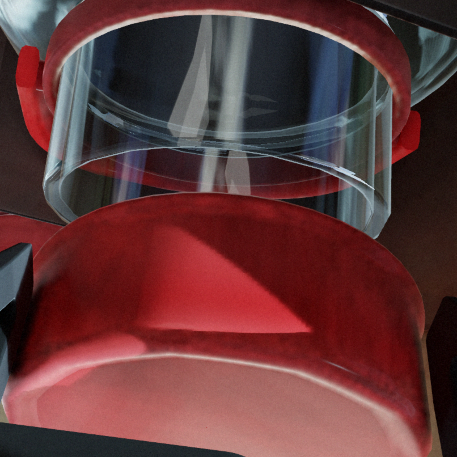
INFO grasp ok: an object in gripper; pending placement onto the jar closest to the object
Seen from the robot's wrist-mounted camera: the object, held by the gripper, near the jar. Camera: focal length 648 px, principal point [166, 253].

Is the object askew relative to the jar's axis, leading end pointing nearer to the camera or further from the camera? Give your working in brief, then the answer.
If it were straight, the object would be seen about 80° from end-on
It's seen about 59° from end-on
Its back end leans 80 - 59 = 21° nearer to the camera, so its leading end points further from the camera
=> Further
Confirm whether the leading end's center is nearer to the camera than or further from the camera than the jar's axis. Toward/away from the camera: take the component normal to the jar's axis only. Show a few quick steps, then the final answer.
Leading end at [217, 322], jar at [211, 219]
Gap along the axis ≈ 29.4 mm
Pushed straight on, it lands at [226, 224]
Its miss has a component of 3.8 px further from the camera
Scale that way ≈ 1.1 px/mm
Offset = 3.8 / 1.1 = 3.5 mm
=> Further
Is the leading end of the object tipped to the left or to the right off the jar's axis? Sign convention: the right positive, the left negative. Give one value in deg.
0
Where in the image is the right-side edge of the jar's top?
[383, 233]
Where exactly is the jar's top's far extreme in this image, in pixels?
[209, 263]
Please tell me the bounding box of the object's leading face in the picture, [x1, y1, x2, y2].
[26, 190, 424, 405]
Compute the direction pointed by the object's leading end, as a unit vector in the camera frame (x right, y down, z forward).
[0.12, -0.79, 0.60]
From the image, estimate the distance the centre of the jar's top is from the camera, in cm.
19.0 cm
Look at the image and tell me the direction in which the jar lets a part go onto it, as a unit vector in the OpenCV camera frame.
[0.10, -0.96, 0.27]
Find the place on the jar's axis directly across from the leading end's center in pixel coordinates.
[202, 318]
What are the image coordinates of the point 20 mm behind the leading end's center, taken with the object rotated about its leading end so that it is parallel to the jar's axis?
[211, 393]
